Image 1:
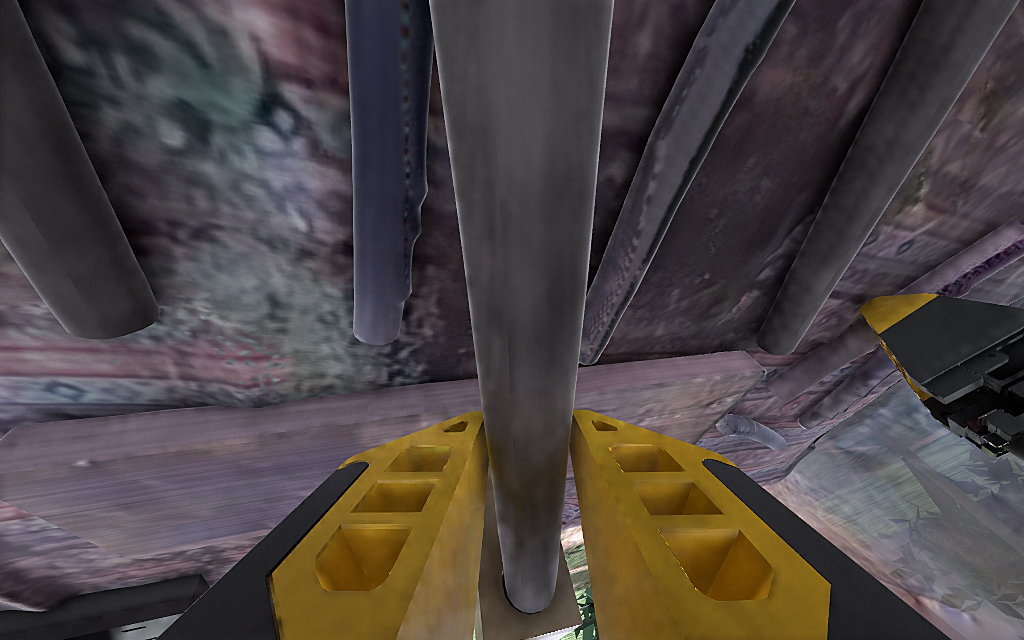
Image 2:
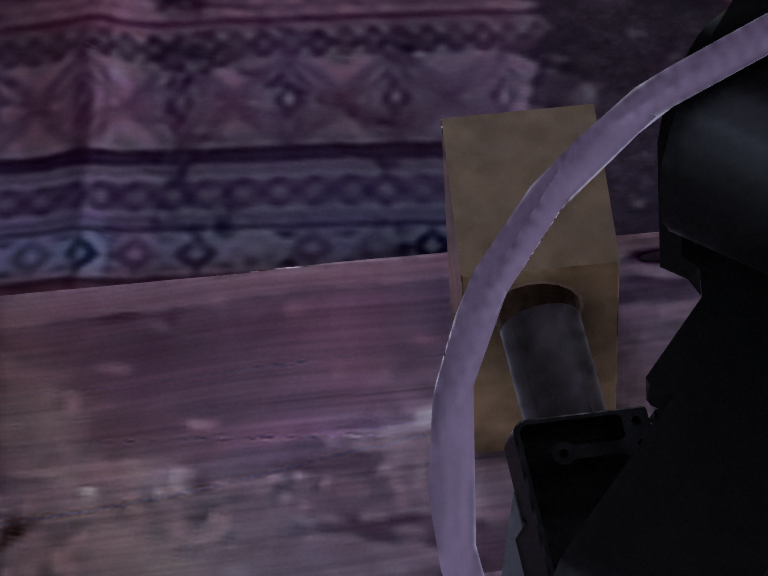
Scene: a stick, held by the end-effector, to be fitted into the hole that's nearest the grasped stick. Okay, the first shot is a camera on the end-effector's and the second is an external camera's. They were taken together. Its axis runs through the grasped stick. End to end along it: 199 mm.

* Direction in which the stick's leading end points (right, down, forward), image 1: [0.04, 0.84, 0.54]
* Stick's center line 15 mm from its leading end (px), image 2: (553, 370)
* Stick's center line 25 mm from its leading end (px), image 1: (529, 556)
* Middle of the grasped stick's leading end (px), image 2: (540, 324)
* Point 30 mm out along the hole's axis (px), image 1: (539, 560)
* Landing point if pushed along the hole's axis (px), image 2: (537, 306)
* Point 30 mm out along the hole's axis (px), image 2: (548, 397)
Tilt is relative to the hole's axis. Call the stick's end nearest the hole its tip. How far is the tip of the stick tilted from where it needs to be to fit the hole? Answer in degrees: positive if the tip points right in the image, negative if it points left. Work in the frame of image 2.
-7°
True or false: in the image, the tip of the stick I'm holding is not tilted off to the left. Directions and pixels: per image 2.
False
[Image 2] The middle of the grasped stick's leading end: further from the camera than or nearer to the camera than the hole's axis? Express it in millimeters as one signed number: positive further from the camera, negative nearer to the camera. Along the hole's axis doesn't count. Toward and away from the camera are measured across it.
-1.5
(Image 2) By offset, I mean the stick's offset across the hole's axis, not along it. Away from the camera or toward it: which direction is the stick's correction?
Away from the camera.
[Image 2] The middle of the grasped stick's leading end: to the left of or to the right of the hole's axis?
Right
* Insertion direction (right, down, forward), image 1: [-0.12, 0.77, 0.62]
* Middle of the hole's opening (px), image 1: (528, 579)
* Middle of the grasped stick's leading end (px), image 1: (530, 580)
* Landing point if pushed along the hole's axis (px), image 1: (528, 583)
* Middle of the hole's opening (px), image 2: (535, 310)
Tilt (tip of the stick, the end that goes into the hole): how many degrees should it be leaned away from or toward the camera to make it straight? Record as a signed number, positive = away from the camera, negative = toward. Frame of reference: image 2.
8°
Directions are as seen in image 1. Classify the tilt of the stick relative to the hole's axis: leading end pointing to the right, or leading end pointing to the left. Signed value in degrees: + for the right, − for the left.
9
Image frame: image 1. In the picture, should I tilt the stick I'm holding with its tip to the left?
Yes
